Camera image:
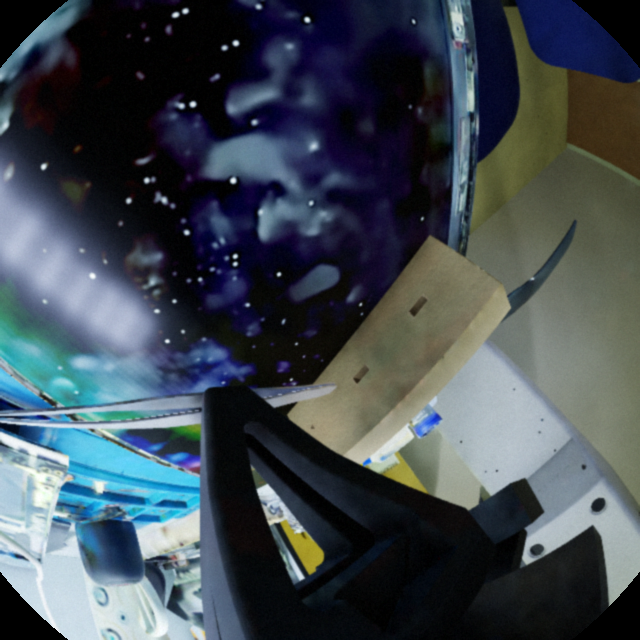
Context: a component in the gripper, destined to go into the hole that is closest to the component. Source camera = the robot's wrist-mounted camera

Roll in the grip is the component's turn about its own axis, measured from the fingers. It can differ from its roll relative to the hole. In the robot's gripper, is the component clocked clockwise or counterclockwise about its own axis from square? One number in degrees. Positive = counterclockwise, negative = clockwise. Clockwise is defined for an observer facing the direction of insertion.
-6
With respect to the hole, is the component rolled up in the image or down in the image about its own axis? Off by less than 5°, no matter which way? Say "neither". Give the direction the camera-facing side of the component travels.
down
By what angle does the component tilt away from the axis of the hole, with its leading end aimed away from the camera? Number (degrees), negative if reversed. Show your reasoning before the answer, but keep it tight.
Leading end at [332, 387]
50 mm back along its center line: [228, 404]
If it were straight, that would be at [227, 379]
The difference has a component of 1.8 px towards the camera
At about 1.58 px/mm, that's 1.8 / 1.58 = 1.1 mm
Its tail end leans asin(1.1 / 50) = 1° that way, so its leading end points away from the camera
=> 1
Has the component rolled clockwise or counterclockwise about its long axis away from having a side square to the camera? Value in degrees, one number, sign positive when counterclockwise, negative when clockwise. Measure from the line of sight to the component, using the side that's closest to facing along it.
25
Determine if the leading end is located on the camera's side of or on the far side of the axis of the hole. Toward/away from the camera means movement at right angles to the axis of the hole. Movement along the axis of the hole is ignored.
far side
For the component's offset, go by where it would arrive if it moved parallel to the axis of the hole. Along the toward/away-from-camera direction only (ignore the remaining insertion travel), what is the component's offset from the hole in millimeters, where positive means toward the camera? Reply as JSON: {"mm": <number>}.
{"mm": -3.1}
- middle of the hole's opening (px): [361, 374]
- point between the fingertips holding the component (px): [223, 400]
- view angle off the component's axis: 40°
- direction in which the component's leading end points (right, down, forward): [0.67, 0.06, 0.74]
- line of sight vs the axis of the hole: 35°
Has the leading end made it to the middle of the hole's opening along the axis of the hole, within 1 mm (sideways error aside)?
no
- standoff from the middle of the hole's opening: 16.4 mm
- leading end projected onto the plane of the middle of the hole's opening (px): [354, 388]
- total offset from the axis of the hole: 7.8 mm
